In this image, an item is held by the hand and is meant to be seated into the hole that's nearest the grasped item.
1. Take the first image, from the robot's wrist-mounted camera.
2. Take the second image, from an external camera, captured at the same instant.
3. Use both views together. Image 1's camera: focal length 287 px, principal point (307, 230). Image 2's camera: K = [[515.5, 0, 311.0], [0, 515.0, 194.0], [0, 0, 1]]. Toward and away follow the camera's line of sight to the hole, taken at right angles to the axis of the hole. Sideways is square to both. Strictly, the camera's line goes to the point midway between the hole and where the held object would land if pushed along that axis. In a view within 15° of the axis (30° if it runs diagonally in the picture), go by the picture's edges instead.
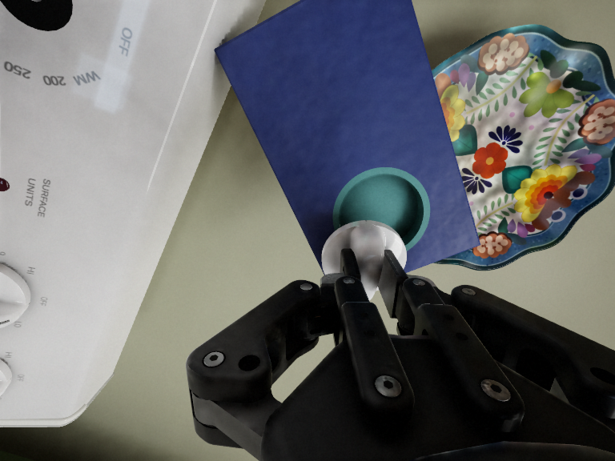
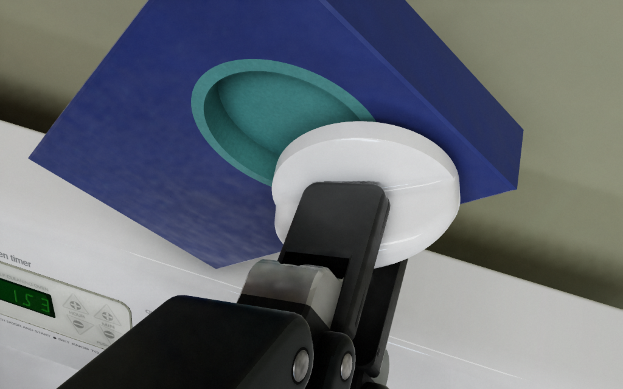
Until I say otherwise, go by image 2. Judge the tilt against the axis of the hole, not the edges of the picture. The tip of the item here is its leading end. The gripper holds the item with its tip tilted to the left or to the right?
The tip is tilted to the left.
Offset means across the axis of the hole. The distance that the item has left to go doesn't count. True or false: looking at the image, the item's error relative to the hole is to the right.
True
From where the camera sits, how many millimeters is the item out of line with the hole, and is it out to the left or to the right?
25.5 mm, to the right
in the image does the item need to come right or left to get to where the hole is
left
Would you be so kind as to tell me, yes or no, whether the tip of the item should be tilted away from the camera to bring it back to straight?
No
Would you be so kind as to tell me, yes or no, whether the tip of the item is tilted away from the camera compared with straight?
Yes
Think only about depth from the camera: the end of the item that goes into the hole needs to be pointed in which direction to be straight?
Toward the camera
